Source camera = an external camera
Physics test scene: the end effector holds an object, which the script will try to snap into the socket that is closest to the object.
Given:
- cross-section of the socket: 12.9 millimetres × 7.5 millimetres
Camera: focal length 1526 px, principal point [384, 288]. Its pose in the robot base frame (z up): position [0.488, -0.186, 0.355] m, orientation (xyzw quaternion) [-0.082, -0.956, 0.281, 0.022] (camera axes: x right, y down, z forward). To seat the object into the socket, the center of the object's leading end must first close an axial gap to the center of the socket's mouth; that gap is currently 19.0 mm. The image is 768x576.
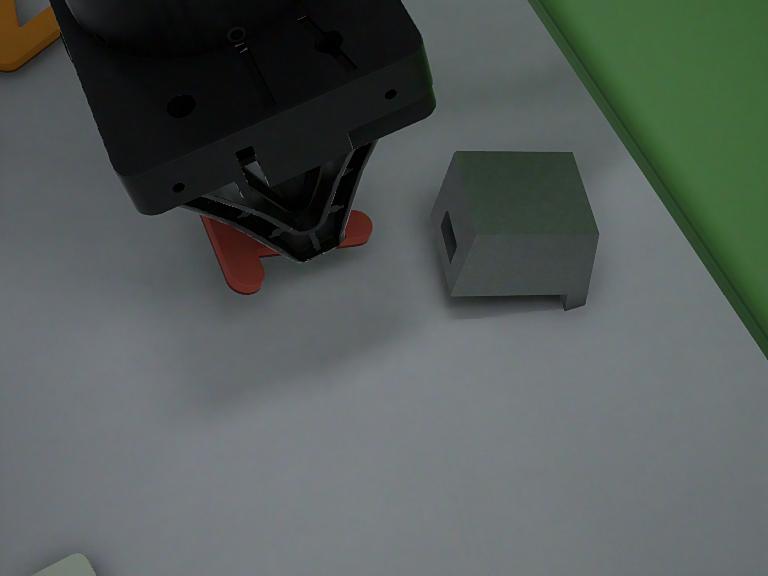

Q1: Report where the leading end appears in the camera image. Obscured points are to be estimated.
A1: [370, 225]
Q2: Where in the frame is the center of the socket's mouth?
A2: [448, 236]
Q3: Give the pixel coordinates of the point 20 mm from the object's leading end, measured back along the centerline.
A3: [301, 233]
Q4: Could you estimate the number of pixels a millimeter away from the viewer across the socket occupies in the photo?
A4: 1.2
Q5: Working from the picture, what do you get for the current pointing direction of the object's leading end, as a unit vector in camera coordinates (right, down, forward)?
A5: [0.90, -0.13, 0.42]
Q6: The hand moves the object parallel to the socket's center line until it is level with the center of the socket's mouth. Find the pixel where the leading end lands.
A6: [438, 225]
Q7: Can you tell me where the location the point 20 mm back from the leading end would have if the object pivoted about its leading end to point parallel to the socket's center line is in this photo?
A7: [296, 225]
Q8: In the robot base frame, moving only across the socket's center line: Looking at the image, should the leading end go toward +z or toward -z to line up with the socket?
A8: +z
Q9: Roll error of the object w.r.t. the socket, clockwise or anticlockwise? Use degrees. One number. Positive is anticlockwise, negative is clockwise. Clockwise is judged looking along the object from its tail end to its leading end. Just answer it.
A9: 1
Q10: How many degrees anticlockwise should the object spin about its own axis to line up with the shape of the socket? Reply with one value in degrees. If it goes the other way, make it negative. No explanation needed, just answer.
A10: -1
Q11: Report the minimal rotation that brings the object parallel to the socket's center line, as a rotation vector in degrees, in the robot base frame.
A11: [2, 4, -10]
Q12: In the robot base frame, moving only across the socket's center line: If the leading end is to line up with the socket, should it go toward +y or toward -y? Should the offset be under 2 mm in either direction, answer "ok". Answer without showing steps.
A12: +y
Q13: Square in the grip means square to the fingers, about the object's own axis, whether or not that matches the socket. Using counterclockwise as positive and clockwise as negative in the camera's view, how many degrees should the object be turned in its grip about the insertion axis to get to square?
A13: +5°
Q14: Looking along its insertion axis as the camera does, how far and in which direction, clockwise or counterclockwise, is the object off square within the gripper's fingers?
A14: It's 5° clockwise off square in the fingers.
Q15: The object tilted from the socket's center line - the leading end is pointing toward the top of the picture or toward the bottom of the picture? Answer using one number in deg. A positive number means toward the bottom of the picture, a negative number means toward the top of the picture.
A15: -6
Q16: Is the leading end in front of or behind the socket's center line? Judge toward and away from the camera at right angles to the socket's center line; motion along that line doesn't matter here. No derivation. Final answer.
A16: behind
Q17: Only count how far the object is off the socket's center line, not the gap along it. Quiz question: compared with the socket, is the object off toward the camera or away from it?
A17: Away from it
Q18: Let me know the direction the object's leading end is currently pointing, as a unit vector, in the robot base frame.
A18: [-0.94, -0.18, -0.29]
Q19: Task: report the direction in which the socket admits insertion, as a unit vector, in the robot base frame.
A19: [-0.97, 0.00, -0.23]
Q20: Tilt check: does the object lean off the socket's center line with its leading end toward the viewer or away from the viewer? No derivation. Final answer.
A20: away
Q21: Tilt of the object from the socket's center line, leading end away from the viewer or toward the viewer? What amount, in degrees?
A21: 9° away
